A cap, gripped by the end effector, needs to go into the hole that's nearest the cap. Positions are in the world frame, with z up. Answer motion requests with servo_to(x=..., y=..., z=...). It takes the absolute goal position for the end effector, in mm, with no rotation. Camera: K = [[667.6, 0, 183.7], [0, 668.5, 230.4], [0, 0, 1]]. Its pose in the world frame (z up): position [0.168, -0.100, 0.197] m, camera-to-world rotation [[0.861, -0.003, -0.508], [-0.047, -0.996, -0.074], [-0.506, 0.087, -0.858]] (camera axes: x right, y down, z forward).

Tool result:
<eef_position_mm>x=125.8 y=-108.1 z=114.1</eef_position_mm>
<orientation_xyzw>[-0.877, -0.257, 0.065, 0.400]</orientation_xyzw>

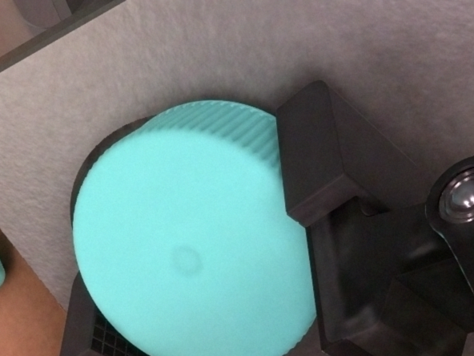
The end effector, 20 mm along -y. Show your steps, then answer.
Now at x=125.8 y=-108.1 z=114.1
Move by x=0.0 y=-20.0 z=0.0
x: 125.8 + 0.0 = 125.8
y: -108.1 - 20.0 = -128.1
z: 114.1 + 0.0 = 114.1
=> servo_to(x=125.8, y=-128.1, z=114.1)
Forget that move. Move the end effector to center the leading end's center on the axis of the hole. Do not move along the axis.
servo_to(x=119.3, y=-113.1, z=113.2)
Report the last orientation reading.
[-0.877, -0.257, 0.065, 0.400]
